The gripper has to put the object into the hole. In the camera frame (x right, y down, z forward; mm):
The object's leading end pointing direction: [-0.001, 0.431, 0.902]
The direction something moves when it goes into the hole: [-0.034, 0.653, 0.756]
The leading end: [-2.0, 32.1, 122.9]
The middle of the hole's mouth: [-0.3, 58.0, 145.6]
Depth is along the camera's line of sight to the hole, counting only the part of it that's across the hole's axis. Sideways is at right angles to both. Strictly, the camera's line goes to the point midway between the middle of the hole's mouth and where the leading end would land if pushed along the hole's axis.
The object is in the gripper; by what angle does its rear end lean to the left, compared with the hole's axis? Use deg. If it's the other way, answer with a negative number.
1
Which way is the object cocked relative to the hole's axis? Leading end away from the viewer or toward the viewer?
away
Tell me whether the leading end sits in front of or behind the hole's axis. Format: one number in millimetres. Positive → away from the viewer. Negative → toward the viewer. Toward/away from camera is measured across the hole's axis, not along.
4.5
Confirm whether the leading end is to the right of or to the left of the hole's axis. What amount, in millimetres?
3.1 mm left
